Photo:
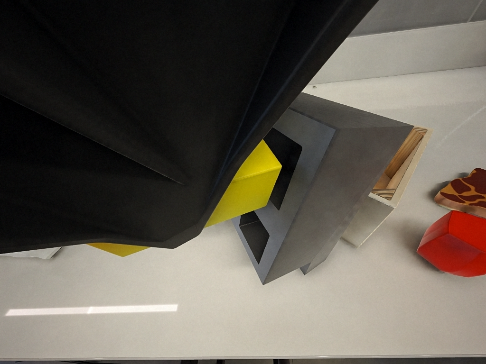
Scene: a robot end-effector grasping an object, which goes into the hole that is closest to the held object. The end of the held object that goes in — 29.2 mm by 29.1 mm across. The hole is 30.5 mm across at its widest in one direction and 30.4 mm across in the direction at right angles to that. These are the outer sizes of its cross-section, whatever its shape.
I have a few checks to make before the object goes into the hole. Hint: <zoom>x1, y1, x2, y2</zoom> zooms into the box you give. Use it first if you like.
<zoom>180, 50, 340, 210</zoom>
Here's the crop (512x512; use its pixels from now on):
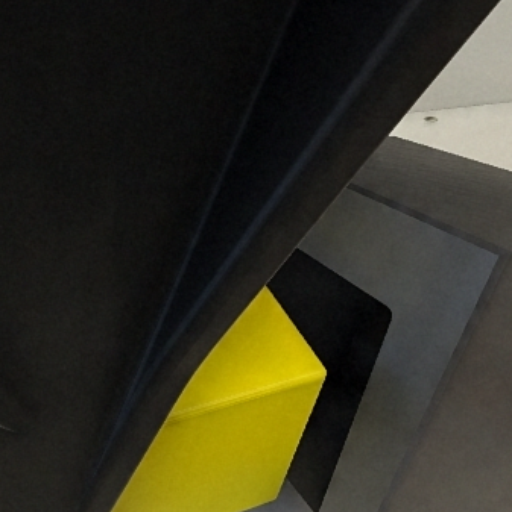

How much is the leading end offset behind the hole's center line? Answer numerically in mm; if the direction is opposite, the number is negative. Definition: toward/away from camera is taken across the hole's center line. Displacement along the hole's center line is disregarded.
1.5

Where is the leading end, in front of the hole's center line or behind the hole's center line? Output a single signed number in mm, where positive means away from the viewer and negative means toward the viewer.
1.5

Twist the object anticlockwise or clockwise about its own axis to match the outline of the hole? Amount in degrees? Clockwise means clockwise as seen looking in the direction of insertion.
anticlockwise, 15°

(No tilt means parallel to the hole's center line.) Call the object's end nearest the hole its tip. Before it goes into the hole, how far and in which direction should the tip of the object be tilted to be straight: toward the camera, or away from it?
7° away from the camera

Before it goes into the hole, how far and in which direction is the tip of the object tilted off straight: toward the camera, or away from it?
7° toward the camera

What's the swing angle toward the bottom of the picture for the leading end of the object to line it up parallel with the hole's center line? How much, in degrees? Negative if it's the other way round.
8

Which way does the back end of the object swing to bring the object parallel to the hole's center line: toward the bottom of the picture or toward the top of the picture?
up
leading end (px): (249, 364)
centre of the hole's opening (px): (283, 363)
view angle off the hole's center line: 57°
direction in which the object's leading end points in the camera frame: [0.92, -0.28, 0.27]
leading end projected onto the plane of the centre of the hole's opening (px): (277, 361)
